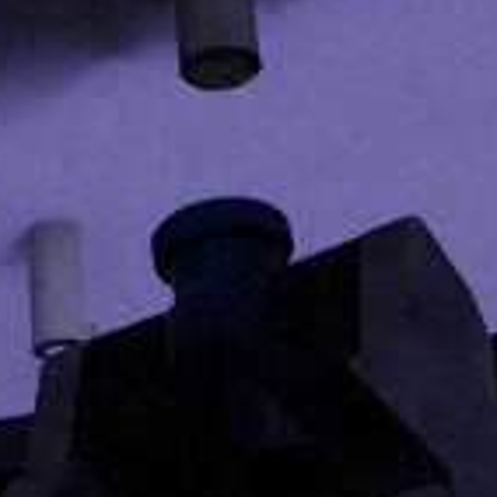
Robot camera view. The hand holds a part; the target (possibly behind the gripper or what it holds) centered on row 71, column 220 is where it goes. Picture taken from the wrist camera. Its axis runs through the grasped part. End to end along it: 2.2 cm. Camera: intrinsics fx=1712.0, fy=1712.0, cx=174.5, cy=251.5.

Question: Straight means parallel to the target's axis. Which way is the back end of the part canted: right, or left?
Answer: It's canted right.

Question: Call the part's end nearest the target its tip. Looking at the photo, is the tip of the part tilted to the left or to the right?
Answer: To the left.

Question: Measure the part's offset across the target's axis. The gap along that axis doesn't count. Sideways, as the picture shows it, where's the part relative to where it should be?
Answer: Too far left

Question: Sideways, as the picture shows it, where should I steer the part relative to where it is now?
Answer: Further right

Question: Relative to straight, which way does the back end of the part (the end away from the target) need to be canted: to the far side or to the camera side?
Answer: Far side
